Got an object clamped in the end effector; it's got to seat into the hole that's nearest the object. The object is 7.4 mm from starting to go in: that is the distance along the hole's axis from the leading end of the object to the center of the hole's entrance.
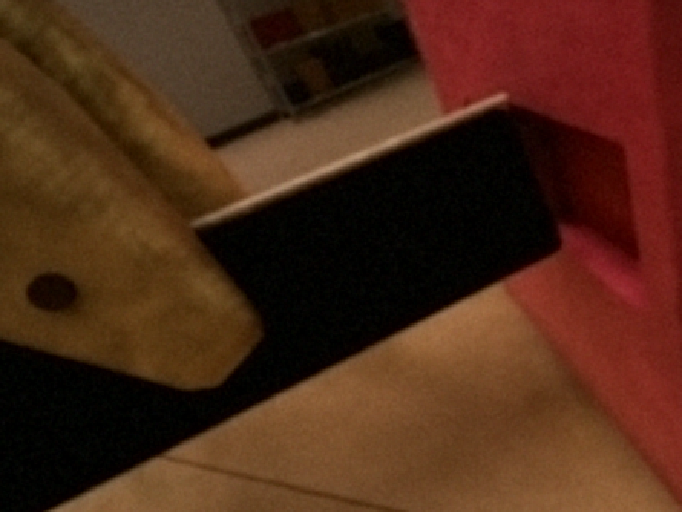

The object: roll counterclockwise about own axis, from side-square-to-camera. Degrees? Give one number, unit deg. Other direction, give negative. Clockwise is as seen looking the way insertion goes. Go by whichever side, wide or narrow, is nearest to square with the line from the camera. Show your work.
Across its leading end, its midline runs from (483, 109) to (536, 236)
Square to the camera, that would run from (481, 111) to (538, 236)
So it's rolled about 5° clockwise
=> -5
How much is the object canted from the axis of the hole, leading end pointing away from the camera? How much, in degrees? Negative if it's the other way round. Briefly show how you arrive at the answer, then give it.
If it were straight, the object would be seen about 73° from end-on
It's seen about 74° from end-on
Its tail end leans 74 - 73 = 1° away from the camera, so its leading end points towards the camera
=> -1
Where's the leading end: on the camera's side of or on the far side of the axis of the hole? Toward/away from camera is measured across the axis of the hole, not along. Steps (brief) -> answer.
Leading end at (510, 174), hole at (570, 199)
Gap along the axis ≈ 7.4 mm
Pushed straight in, it lands at (533, 164)
Its miss has a component of 19.3 px away from the camera
Scale that way ≈ 1.35 px/mm
Offset = 19.3 / 1.35 = 14.3 mm
=> Far side
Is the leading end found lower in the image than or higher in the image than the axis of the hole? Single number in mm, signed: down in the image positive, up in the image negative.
-12.9
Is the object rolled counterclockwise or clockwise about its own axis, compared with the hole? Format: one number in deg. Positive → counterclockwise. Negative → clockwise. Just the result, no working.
21
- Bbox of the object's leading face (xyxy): [466, 91, 570, 246]
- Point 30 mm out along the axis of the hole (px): (465, 250)
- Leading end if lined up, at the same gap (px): (546, 211)
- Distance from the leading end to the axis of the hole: 19.2 mm
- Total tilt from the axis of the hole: 1°
